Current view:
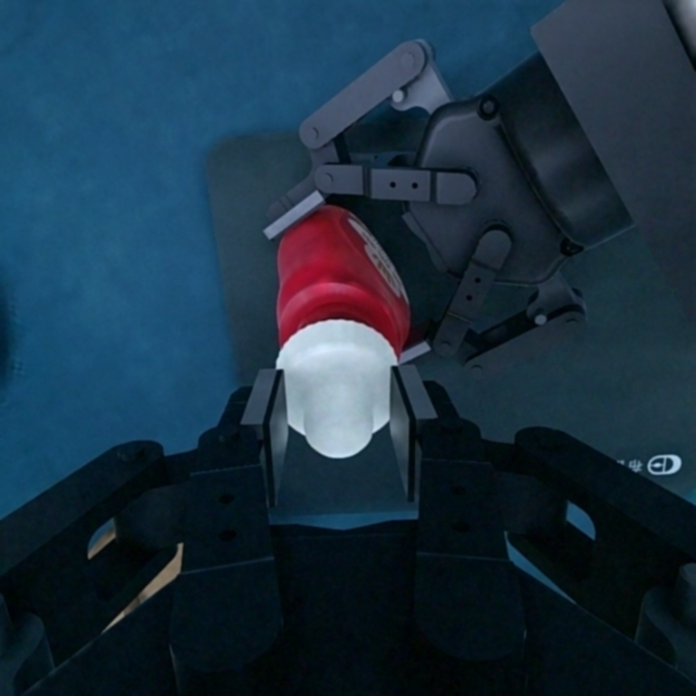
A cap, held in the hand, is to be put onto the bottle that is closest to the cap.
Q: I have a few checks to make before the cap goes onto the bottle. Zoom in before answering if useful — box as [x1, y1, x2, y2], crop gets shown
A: [280, 290, 480, 490]
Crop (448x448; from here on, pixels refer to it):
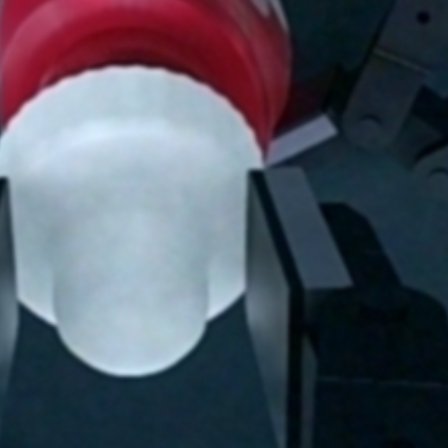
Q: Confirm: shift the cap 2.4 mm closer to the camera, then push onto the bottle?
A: No. Tilt the cap's rear end 5° left and 14° closer to the camera, pivoting on its leading end. Then make that move, and guide it straight on.
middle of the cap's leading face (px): (127, 181)
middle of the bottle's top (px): (126, 145)
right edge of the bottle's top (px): (227, 158)
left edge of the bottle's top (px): (24, 131)
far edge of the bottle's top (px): (114, 237)
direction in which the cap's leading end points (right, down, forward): [-0.03, -0.55, 0.83]
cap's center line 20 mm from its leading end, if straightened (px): (120, 240)
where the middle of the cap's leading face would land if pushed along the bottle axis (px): (130, 161)
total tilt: 14°
